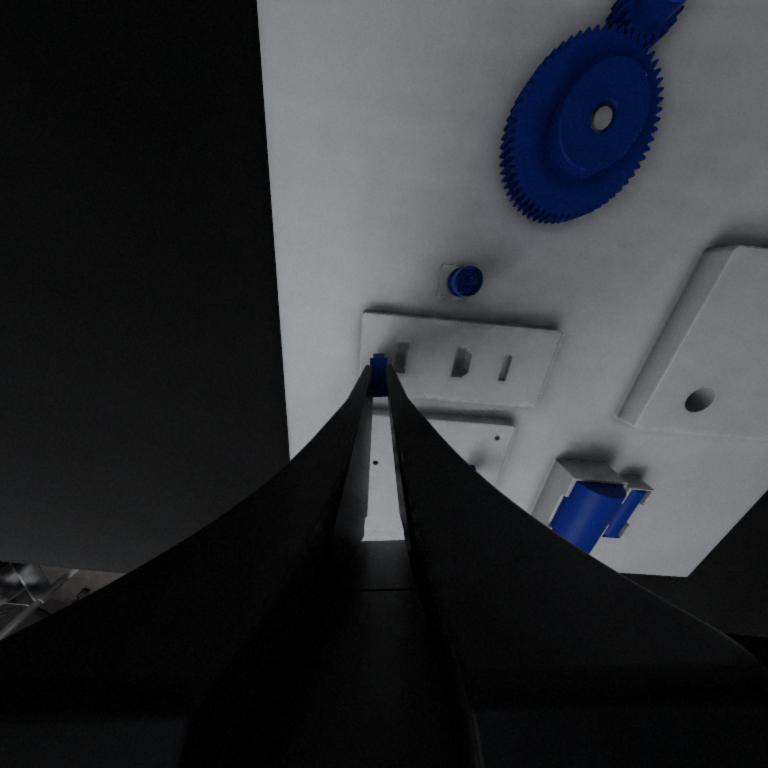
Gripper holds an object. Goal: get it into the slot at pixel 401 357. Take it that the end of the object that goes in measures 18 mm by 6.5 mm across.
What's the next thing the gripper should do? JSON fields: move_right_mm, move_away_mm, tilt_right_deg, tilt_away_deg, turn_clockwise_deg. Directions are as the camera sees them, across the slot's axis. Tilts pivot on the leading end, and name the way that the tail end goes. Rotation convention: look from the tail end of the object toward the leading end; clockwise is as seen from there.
{"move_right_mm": 13.3, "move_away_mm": -4.2, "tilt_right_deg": -1, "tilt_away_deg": -7, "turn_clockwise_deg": 8}
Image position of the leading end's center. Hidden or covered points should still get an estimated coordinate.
(379, 367)
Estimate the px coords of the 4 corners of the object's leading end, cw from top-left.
(373, 353), (384, 353), (385, 380), (375, 380)
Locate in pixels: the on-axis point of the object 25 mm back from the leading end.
(379, 388)
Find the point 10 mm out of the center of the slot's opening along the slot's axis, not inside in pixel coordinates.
(402, 362)
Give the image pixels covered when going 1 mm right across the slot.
1.7
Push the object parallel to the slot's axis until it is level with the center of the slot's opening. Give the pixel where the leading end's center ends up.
(379, 366)
